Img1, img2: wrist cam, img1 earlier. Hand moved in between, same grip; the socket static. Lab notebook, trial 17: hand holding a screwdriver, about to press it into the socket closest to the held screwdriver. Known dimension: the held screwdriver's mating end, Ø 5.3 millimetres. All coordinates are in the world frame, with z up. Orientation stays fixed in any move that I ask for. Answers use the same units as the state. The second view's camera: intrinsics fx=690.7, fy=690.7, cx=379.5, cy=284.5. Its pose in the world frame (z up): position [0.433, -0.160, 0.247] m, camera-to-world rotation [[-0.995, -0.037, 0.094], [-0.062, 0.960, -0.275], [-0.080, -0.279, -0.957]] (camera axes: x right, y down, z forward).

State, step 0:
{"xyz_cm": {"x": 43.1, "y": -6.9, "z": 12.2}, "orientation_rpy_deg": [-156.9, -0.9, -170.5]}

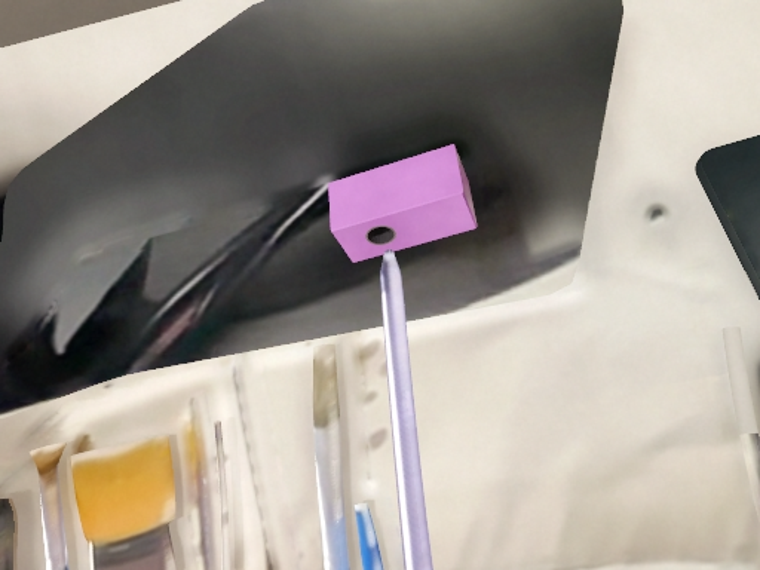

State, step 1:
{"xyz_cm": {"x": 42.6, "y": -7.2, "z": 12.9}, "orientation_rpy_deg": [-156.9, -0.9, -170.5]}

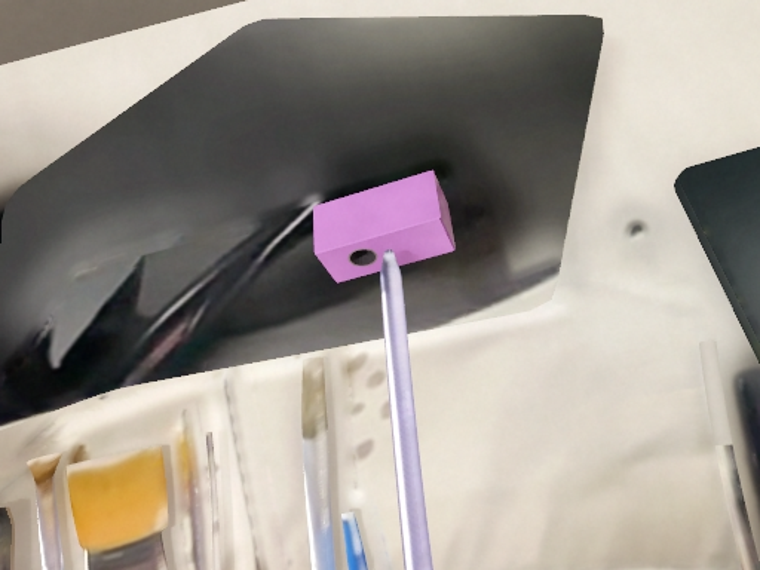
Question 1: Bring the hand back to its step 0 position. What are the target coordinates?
{"x": 43.1, "y": -6.9, "z": 12.2}
